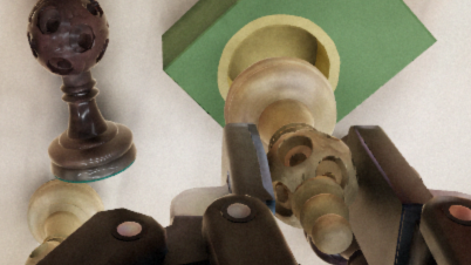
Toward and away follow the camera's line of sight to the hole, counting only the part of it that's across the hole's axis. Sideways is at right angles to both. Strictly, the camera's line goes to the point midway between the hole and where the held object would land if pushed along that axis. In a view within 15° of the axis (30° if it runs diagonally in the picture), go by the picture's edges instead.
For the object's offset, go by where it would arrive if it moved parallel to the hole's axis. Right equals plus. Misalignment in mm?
-4 mm
